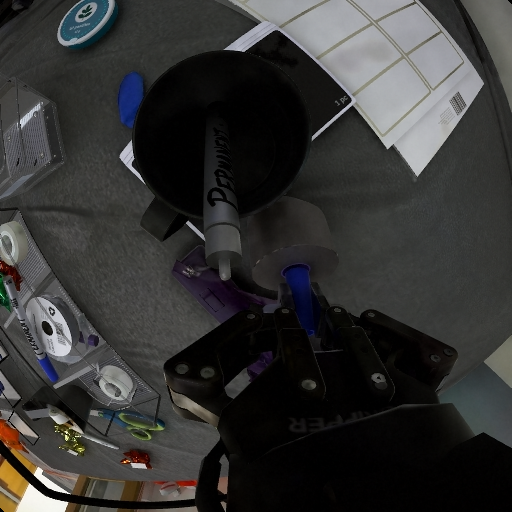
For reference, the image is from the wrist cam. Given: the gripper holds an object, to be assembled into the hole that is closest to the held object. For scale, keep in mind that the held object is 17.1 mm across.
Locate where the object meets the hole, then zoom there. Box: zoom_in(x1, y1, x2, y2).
zoom_in(230, 230, 340, 340)
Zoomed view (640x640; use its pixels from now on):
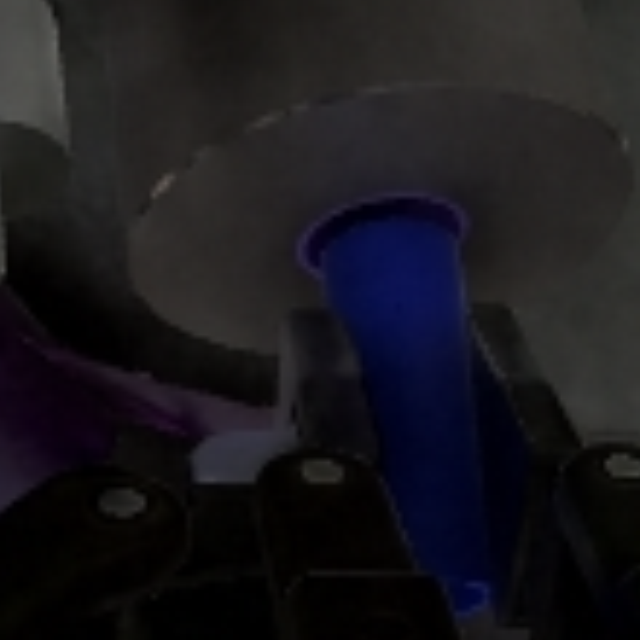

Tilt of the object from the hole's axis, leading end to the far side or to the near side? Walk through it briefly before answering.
Leading end at (389,255)
30 mm back along its center line: (413,478)
If it were straight, that would be at (432,481)
The difference has a component of 5.6 px to the near side
At about 2.91 px/mm, that's 5.6 / 2.91 = 1.9 mm
Its tail end leans asin(1.9 / 30) = 4° that way, so its leading end points to the far side
Answer: Far side

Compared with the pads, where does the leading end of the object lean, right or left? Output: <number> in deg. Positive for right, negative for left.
-2

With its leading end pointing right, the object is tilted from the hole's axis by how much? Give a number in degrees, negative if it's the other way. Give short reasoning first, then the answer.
Leading end at (389,255)
30 mm back along its center line: (413,478)
If it were straight, that would be at (432,481)
The difference has a component of 18.2 px left
At about 8.82 px/mm, that's 18.2 / 8.82 = 2.1 mm
Its tail end leans asin(2.1 / 30) = 4° that way, so its leading end points right
Answer: 4
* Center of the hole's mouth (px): (383,240)
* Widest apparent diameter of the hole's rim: 157 px
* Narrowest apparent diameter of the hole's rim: 76 px
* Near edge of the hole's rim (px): (375,201)
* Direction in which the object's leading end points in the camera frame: [-0.01, -0.80, 0.60]
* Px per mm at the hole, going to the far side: 3.9
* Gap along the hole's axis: 2.3 mm
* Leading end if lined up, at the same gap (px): (386,256)
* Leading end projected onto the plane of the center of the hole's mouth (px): (386,239)
